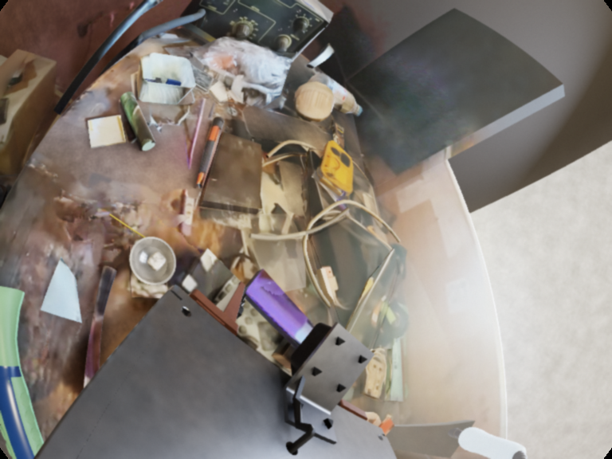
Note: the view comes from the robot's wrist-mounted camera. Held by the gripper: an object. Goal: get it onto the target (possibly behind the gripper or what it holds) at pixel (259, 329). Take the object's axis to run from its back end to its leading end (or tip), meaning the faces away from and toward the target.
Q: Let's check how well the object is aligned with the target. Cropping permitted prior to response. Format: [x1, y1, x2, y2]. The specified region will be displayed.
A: [160, 190, 400, 430]
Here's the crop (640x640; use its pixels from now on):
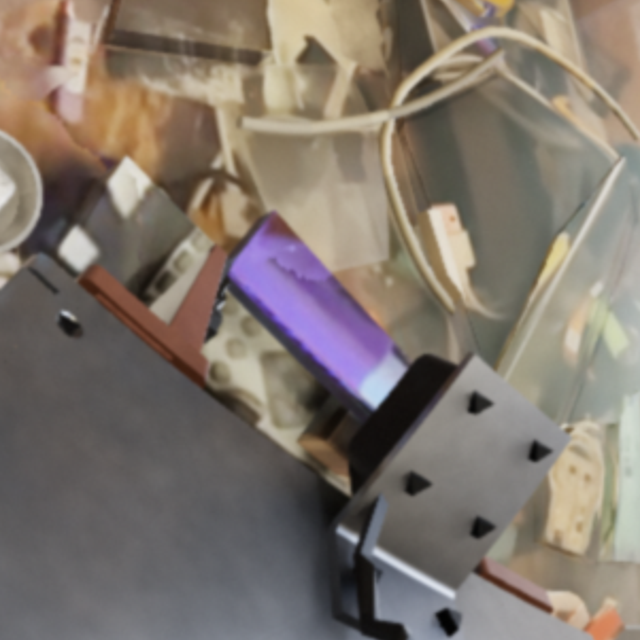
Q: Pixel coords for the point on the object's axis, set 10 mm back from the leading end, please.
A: (334, 324)
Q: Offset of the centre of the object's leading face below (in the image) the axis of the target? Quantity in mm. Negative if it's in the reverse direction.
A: -10.3
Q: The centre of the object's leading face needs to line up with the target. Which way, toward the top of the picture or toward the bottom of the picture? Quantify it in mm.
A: 10.3 mm down
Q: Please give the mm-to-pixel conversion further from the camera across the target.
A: 2.7
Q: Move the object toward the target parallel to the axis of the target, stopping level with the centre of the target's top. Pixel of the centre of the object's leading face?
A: (268, 338)
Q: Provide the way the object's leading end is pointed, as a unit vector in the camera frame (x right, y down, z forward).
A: [-0.62, 0.37, 0.69]
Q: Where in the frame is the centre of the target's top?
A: (264, 372)
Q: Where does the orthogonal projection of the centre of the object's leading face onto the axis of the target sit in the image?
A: (311, 365)
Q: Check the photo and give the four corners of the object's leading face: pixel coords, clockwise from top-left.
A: (258, 219), (407, 374), (372, 431), (210, 271)
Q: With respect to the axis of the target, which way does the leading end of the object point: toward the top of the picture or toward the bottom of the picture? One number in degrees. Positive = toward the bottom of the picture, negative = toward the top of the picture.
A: 0
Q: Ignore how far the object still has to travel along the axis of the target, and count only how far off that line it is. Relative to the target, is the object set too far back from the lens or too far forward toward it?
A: Too far back from the lens, 4.0 mm.
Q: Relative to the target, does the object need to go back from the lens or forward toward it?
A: Forward toward the lens, 4.0 mm.
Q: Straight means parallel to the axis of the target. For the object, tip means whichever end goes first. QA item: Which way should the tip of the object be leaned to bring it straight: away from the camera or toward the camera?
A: The tip should be leaned 5° toward the camera.
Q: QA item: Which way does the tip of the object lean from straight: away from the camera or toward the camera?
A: The tip leans 5° away from the camera.
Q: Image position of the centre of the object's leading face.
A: (315, 328)
